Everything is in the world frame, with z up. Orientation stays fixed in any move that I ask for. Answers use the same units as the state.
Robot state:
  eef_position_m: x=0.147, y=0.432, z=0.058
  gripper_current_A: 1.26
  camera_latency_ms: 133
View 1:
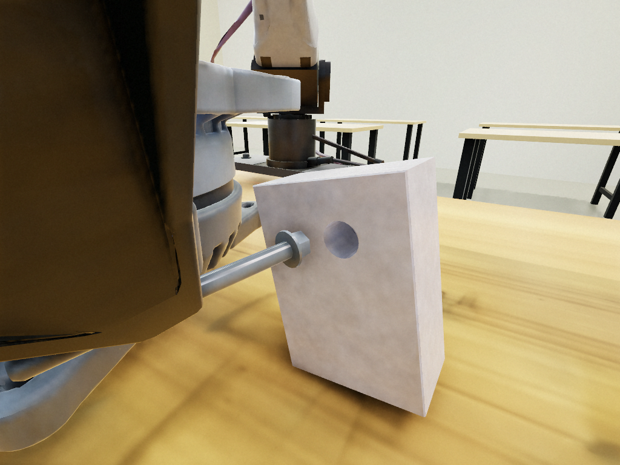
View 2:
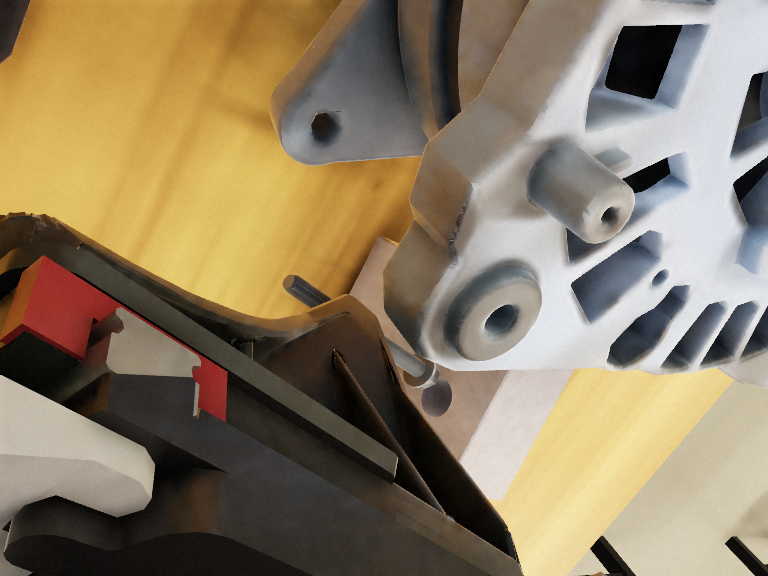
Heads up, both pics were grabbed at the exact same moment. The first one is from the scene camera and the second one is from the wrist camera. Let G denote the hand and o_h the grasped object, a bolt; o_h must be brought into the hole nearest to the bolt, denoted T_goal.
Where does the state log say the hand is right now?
x=0.147, y=0.432, z=0.058
